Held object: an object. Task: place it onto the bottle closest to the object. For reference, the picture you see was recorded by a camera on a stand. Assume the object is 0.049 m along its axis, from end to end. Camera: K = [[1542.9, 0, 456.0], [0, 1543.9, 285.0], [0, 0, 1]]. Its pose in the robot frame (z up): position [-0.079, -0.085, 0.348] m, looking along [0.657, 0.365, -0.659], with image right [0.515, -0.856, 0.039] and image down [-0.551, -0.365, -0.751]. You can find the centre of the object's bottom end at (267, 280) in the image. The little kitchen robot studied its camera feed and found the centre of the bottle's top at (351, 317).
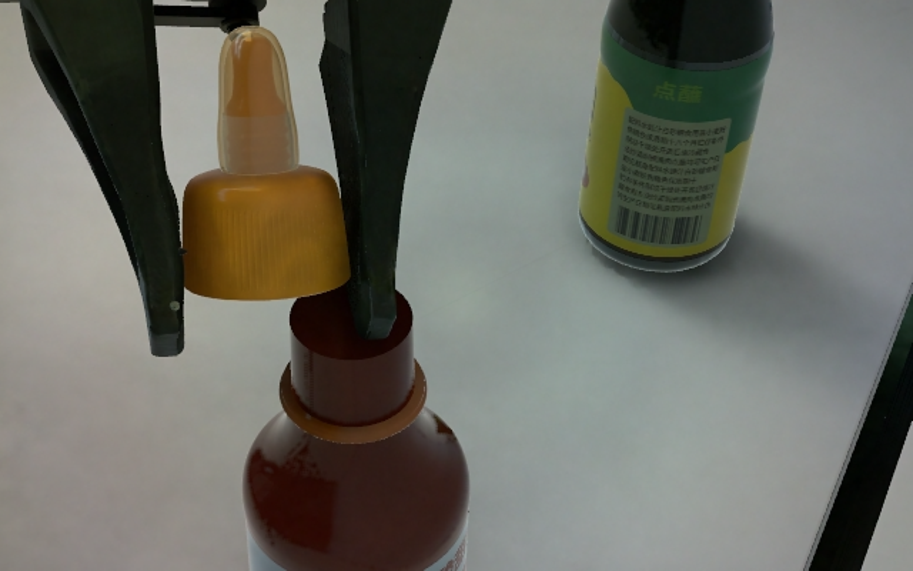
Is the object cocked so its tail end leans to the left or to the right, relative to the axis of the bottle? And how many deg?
left, 1 deg

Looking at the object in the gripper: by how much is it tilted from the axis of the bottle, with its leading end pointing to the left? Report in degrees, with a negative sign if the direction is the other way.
-1

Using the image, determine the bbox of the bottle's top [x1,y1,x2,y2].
[289, 276, 413, 360]

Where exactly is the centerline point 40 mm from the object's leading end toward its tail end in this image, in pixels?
(256, 76)

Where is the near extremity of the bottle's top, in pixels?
(354, 360)

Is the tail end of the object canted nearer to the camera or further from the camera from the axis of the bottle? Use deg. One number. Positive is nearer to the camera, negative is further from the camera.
-28

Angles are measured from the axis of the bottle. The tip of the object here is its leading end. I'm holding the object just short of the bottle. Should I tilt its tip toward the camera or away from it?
Away from the camera.

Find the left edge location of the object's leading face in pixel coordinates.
(183, 284)

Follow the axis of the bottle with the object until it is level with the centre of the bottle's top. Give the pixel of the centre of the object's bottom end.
(268, 309)

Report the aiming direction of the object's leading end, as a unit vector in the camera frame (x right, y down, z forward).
[0.02, 0.97, 0.24]

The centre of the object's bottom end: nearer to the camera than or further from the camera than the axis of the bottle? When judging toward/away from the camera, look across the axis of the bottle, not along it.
further

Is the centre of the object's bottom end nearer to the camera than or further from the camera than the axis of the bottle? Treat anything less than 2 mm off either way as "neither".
further

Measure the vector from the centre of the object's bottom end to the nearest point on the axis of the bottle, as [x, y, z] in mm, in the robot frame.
[7.2, -15.0, 0.0]

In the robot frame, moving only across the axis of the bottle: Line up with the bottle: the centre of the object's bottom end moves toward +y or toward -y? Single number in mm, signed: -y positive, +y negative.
15.0

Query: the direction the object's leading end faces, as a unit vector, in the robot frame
[-0.37, -0.29, -0.89]

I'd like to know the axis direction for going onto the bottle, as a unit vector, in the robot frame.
[0.00, 0.00, -1.00]

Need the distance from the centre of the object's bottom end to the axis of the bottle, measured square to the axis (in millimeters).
16.6 mm
